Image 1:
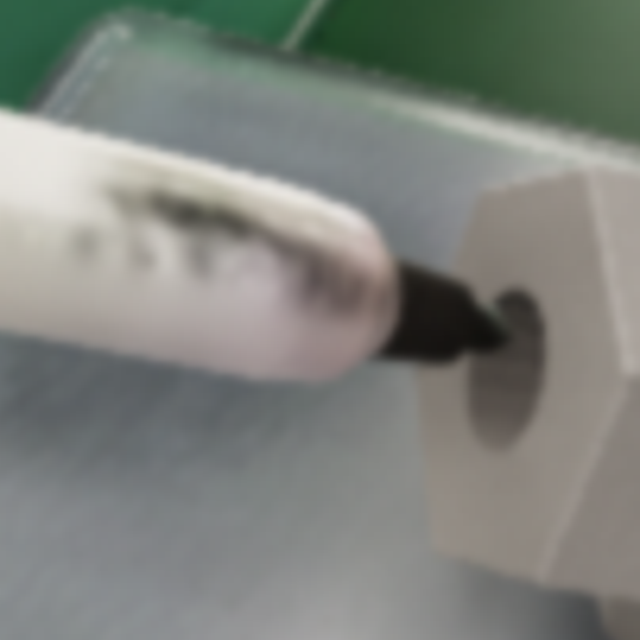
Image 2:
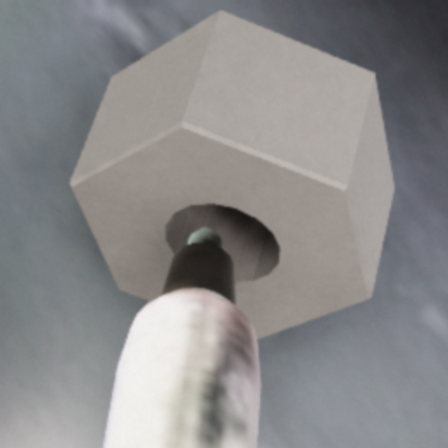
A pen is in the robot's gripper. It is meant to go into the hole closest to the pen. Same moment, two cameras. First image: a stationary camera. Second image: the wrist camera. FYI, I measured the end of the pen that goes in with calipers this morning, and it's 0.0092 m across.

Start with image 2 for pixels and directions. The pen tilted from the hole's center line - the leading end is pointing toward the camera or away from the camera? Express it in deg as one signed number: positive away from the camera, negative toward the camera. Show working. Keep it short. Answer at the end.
Leading end at [206, 232]
30 mm back along its center line: [185, 408]
If it were straight, that would be at [145, 430]
The difference has a component of 26.5 px toward the camera
At about 4.4 px/mm, that's 26.5 / 4.4 = 6.0 mm
Its back end leans asin(6.0 / 30) = 12° that way, so its leading end points away from the camera
Final answer: +12

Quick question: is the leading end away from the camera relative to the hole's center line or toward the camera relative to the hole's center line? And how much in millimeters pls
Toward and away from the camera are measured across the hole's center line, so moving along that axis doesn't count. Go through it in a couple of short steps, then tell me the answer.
Image 2: leading end at [206, 232], hole at [222, 244]
Image 1: leading end at [504, 334], hole at [504, 369]
Let g be the gap along the axis, d the offset away from image 2's camera, and s the offset to the right in image 2
s ≈ -2.4 mm
In image 2 it looks -0.8 mm out along the axis: 0.79 g + 0.62 d + 0.01 s = -0.8
In image 1 it looks -3.1 mm across the axis (down is positive): 0.63 d + 0.78 s = -3.1
Solving: g = 0.5 mm, d = -1.9 mm
Final answer: 1.9 mm toward
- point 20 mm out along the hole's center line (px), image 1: [298, 335]
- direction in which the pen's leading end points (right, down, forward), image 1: [0.88, 0.20, 0.44]
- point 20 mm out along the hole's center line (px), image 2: [184, 370]
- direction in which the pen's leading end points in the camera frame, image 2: [0.05, -0.74, 0.67]
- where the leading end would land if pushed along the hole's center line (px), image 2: [207, 229]
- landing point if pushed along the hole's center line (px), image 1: [510, 336]

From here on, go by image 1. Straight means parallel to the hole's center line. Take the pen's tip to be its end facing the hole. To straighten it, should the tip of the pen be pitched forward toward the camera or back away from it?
The tip should be pitched forward toward the camera.

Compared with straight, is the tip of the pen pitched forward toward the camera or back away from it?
The tip is pitched back away from the camera.

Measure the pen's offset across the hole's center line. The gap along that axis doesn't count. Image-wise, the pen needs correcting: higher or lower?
Lower

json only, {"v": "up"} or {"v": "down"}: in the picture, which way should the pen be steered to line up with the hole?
{"v": "down"}

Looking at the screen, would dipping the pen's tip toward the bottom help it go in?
No

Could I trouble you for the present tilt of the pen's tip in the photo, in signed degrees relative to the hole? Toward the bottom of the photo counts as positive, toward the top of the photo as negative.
+2°
